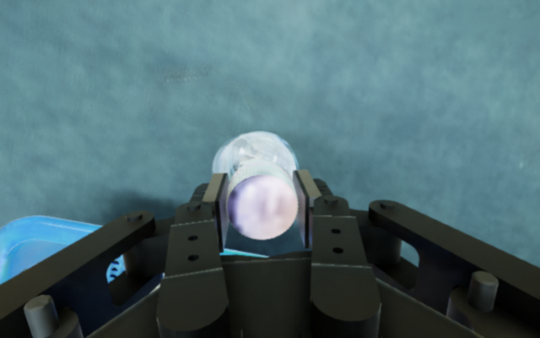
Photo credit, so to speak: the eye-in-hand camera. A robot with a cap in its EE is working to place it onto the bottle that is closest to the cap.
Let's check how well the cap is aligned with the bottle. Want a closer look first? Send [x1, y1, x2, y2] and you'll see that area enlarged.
[200, 140, 310, 250]
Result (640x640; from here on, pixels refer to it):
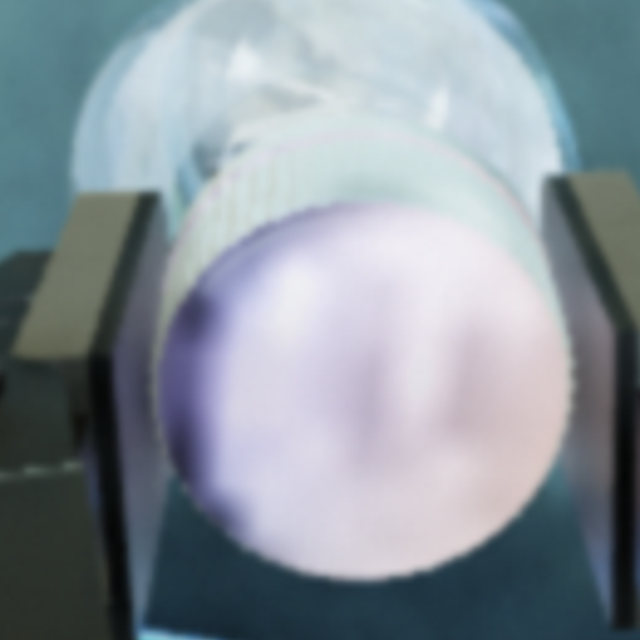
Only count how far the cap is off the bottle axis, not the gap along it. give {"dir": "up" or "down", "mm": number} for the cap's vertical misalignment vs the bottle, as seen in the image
{"dir": "down", "mm": 1.8}
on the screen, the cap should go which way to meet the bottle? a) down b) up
b
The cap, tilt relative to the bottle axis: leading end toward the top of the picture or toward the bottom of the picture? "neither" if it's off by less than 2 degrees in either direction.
up
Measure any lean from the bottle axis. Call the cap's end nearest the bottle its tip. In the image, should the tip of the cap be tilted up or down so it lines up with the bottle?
down
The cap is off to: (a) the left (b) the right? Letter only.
b
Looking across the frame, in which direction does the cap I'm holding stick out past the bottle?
To the right.
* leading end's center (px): (358, 298)
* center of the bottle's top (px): (324, 269)
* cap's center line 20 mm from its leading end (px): (363, 398)
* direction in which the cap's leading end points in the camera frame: [-0.05, -0.30, 0.95]
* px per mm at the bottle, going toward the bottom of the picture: 11.4
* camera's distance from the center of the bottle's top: 15.8 cm
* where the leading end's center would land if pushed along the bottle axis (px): (358, 289)
